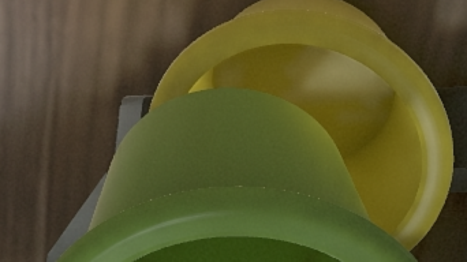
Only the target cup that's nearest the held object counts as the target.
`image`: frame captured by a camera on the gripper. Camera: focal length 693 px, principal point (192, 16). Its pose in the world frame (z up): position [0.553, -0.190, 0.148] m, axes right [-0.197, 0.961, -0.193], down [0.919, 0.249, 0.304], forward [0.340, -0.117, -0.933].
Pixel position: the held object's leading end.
(226, 193)
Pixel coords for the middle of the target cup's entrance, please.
(292, 161)
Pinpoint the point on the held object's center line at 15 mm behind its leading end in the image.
(229, 254)
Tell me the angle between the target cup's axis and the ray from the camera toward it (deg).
30°
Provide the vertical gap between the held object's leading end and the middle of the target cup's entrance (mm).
11.8 mm
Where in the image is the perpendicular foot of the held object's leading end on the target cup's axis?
(287, 197)
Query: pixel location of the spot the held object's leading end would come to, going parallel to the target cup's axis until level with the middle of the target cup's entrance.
(236, 158)
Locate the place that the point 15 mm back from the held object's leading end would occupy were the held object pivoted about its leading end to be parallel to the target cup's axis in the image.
(211, 249)
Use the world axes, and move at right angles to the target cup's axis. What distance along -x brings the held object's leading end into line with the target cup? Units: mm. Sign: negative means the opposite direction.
+2.5
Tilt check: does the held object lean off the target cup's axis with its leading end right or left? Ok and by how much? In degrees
Left, 10°
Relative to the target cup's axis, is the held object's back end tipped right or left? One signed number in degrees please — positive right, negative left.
+10
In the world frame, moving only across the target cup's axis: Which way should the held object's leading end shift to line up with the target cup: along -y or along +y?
+y
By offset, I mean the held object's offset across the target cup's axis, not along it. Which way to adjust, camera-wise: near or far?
Near.
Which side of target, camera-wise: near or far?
Far.
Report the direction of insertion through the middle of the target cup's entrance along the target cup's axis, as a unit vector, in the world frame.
[0.00, 0.00, -1.00]
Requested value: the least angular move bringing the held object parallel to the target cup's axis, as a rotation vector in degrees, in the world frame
[10, -1, 0]
